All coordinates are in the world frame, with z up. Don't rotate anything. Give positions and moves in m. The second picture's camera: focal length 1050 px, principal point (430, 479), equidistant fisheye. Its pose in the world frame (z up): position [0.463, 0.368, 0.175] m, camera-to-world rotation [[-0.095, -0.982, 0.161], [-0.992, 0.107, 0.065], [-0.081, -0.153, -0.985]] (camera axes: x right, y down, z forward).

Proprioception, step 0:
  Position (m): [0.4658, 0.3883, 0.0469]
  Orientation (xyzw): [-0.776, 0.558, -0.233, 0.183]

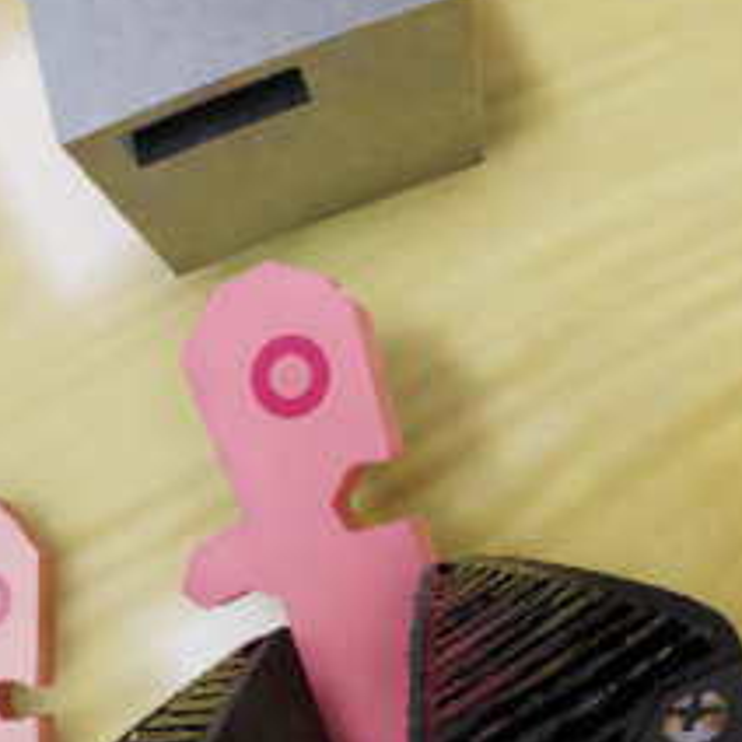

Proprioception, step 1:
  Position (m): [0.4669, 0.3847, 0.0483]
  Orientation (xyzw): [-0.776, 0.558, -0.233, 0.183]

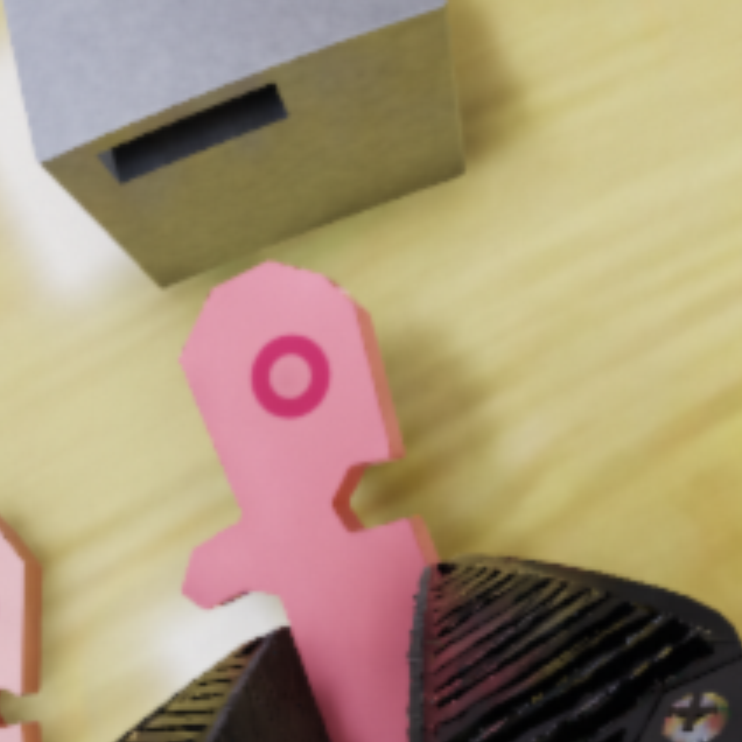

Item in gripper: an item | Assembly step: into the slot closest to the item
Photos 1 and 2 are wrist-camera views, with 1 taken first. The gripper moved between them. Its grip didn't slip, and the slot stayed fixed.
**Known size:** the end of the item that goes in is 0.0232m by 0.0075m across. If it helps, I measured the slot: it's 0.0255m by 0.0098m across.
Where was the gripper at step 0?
[0.4658, 0.3883, 0.0469]
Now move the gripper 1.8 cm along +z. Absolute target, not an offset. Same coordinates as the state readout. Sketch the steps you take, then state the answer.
Now at [0.4669, 0.3847, 0.0483]
Move by [0.0000, 0.0000, 0.0180]
x: 0.4669 + 0.0000 = 0.4669
y: 0.3847 + 0.0000 = 0.3847
z: 0.0483 + 0.0180 = 0.0663
Answer: [0.4669, 0.3847, 0.0663]
